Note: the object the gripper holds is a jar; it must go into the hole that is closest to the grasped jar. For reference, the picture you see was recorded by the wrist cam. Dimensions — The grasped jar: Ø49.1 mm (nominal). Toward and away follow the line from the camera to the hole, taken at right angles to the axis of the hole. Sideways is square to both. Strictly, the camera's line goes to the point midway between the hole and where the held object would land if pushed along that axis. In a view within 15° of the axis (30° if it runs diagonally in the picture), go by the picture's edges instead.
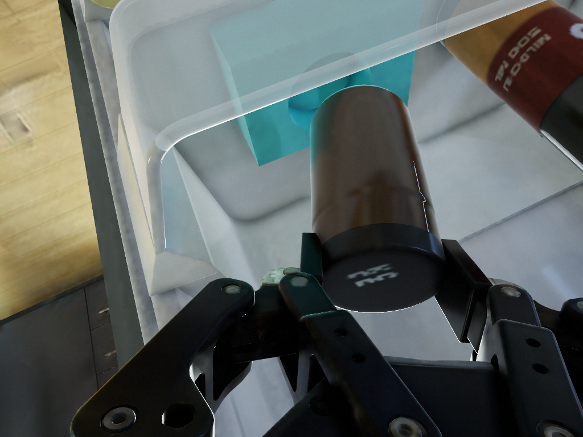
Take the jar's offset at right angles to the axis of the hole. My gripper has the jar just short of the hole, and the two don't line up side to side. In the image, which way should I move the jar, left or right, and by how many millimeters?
Left, 3.1 mm

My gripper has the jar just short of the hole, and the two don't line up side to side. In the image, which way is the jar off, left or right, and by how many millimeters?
Right, 3.1 mm

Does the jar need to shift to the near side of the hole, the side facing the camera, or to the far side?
far

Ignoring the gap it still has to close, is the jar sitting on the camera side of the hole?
Yes

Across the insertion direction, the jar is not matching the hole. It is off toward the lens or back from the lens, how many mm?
Toward the lens, 3.3 mm.

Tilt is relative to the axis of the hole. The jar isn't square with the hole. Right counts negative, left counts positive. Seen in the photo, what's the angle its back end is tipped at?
18°

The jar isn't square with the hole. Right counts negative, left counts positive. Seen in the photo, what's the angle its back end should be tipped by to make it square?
-18°

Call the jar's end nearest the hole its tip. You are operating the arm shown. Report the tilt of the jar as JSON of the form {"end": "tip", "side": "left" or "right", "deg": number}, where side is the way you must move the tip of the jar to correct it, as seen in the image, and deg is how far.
{"end": "tip", "side": "left", "deg": 18}

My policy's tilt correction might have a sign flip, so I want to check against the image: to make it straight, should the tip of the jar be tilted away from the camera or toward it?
The tip should be tilted toward the camera.

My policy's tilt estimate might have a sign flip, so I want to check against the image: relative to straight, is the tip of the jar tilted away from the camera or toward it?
The tip is tilted away from the camera.

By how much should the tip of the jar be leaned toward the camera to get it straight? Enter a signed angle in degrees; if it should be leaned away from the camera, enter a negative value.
15°
